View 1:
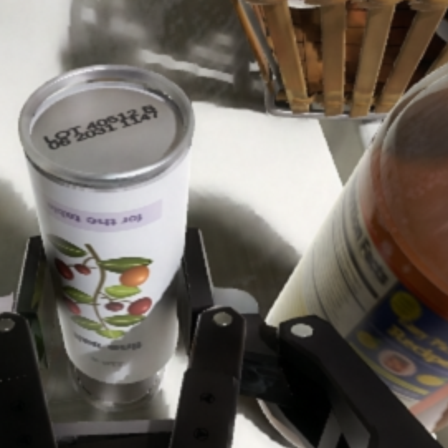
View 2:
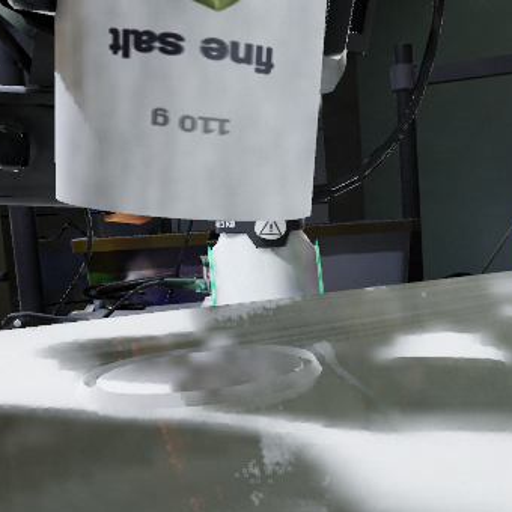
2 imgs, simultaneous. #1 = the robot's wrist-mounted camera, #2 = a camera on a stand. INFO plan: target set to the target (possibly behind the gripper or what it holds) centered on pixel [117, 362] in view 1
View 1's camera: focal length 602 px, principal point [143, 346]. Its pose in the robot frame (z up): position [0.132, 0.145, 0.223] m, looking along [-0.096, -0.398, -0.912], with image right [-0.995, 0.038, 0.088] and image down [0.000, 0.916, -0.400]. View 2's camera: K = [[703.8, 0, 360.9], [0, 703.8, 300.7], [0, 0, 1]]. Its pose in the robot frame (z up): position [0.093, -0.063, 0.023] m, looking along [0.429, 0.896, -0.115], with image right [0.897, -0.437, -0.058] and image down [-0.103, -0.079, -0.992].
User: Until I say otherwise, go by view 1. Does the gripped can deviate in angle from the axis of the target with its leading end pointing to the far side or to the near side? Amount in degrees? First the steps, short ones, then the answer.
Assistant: Leading end at [121, 334]
50 mm back along its center line: [114, 236]
If it were straight, that would be at [130, 259]
The difference has a component of 21.9 px to the far side
At about 3.0 px/mm, that's 21.9 / 3.0 = 7.3 mm
Its back end leans asin(7.3 / 50) = 8° that way, so its leading end points to the near side
So: Near side, 8 degrees
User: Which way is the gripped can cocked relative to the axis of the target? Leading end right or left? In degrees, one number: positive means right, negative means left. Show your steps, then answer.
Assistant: Leading end at [121, 334]
50 mm back along its center line: [114, 236]
If it were straight, that would be at [130, 259]
The difference has a component of 19.1 px left
At about 3.52 px/mm, that's 19.1 / 3.52 = 5.4 mm
Its back end leans asin(5.4 / 50) = 6° that way, so its leading end points right
So: 6
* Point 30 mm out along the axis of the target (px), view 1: [121, 329]
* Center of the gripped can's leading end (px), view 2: [188, 203]
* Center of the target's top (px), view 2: [202, 367]
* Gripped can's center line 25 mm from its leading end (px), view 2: [194, 45]
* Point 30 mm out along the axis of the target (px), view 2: [186, 188]
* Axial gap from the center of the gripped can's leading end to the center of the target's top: 27.5 mm
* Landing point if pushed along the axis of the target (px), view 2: [202, 366]
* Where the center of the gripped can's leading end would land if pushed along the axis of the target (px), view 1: [117, 363]
